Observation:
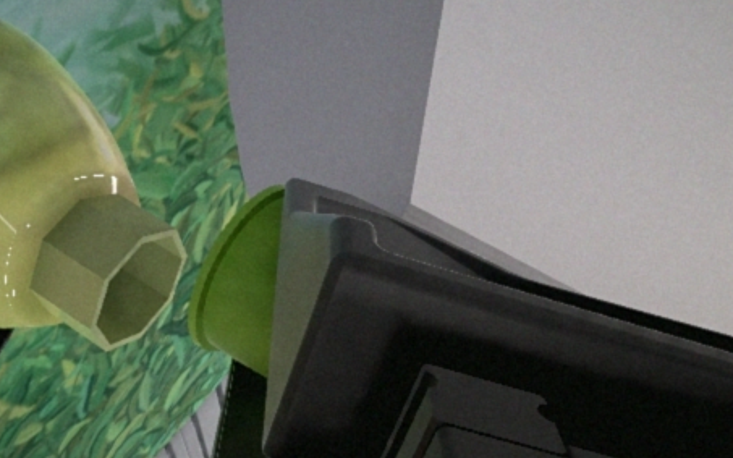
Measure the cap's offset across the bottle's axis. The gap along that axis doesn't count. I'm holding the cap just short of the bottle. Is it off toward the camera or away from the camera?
It's off toward the camera.
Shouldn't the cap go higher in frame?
No
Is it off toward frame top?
Yes
